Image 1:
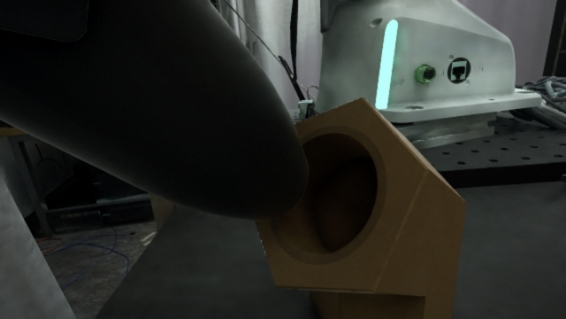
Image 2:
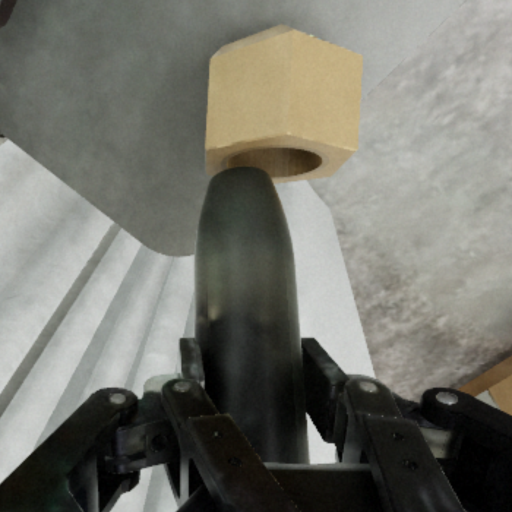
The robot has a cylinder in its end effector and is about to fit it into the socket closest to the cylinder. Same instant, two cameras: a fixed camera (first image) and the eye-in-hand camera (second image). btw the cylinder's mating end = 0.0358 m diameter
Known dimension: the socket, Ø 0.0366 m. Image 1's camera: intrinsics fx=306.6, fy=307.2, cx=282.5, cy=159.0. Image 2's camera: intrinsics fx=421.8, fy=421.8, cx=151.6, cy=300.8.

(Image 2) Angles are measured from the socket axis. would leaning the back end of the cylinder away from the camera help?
yes
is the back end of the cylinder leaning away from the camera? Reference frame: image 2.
no
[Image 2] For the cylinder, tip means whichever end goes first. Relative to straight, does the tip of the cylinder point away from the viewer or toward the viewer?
away
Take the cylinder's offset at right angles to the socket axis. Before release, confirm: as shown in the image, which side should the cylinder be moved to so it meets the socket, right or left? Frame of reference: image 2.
Right
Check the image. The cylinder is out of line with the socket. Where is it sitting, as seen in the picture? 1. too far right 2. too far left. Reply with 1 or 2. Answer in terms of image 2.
2
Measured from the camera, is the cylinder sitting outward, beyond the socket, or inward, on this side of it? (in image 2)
Outward
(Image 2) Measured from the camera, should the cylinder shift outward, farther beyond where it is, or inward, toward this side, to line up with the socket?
Inward
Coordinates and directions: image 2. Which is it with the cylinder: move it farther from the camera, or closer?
Move it closer to the camera, 2.8 mm.
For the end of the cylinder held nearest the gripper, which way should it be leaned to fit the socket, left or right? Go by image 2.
left
